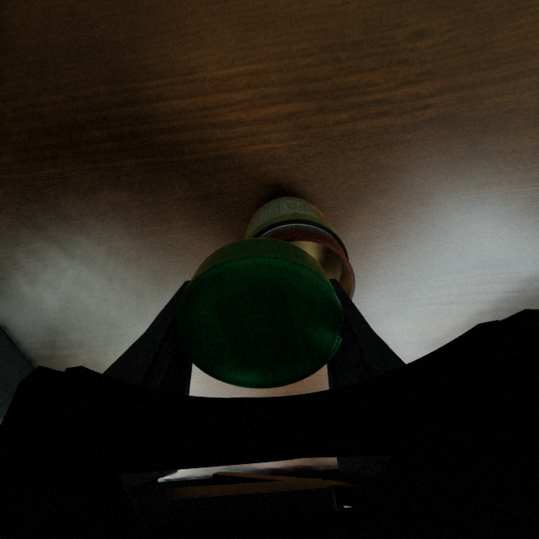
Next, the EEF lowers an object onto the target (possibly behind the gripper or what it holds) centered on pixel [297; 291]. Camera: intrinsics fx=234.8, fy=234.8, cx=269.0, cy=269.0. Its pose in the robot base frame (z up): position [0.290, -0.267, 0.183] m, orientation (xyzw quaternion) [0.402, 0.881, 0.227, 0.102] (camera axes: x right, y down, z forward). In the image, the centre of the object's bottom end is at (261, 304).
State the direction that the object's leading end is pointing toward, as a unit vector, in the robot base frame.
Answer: [0.03, 0.01, -1.00]
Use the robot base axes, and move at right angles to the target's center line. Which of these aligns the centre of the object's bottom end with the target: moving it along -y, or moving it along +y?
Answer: +y
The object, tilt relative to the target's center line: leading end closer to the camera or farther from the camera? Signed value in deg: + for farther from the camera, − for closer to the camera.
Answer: 1
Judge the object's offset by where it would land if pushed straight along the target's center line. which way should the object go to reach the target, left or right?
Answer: right
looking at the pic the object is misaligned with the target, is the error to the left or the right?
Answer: to the left
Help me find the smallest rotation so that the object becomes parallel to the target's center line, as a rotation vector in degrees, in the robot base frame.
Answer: [-1, 2, 0]
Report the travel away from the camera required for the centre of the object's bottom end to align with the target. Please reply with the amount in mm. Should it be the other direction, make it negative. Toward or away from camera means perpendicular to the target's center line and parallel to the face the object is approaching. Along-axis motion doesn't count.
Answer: 1.9
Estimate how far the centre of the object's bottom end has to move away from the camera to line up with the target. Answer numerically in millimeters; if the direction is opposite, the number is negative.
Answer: 1.9
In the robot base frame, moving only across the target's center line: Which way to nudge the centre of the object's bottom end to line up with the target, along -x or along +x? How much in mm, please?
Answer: -x, 11.7 mm
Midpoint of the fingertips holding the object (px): (261, 287)
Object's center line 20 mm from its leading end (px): (260, 333)
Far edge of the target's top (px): (298, 334)
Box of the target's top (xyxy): [239, 237, 355, 334]
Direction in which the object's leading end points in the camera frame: [-0.01, -0.46, 0.89]
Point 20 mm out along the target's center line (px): (302, 317)
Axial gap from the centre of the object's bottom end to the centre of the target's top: 11.1 mm
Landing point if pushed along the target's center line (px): (261, 290)
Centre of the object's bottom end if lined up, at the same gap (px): (299, 304)
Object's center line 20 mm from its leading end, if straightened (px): (259, 334)
